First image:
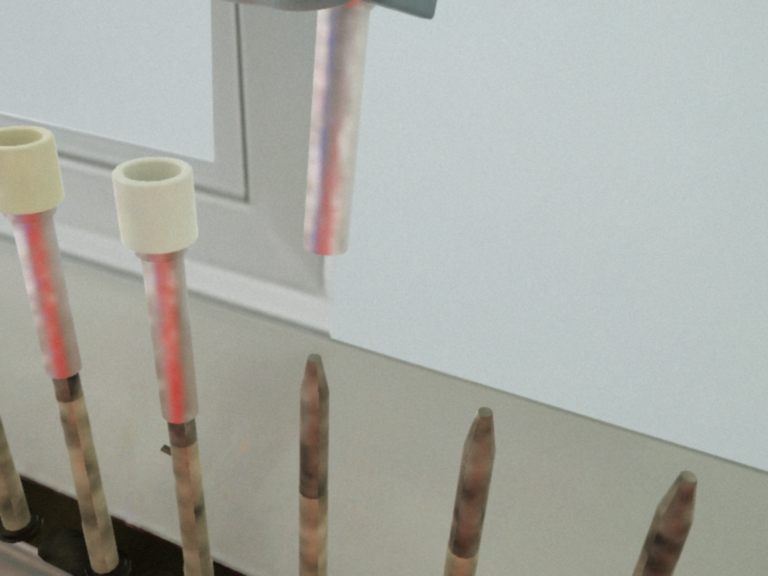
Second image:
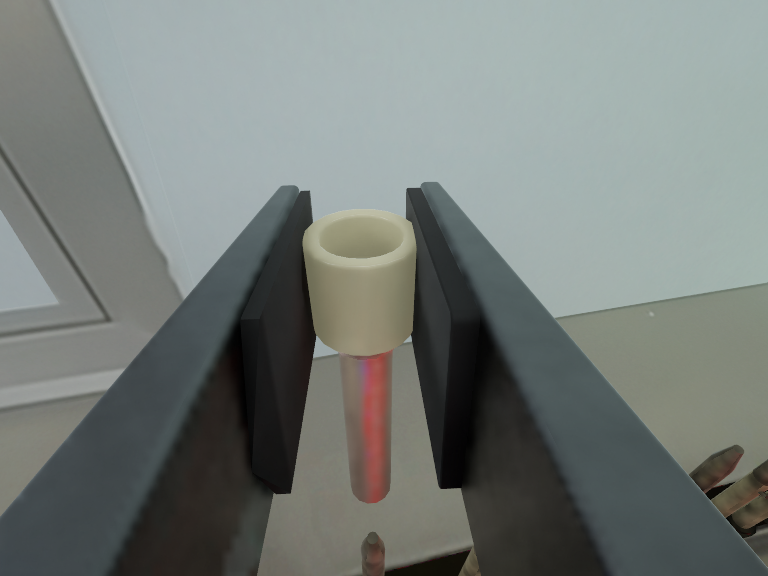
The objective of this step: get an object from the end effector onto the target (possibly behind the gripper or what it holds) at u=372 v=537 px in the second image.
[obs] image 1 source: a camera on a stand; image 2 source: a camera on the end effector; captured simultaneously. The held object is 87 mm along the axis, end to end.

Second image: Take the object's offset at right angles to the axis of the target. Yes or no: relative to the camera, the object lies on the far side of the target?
Yes
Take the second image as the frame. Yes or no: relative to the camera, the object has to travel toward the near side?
Yes
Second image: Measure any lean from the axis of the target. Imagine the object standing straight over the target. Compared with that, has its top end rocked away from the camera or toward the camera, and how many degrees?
Away from the camera, 6 degrees.
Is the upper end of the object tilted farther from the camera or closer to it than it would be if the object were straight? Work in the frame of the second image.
farther
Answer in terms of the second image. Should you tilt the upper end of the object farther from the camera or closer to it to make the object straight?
closer
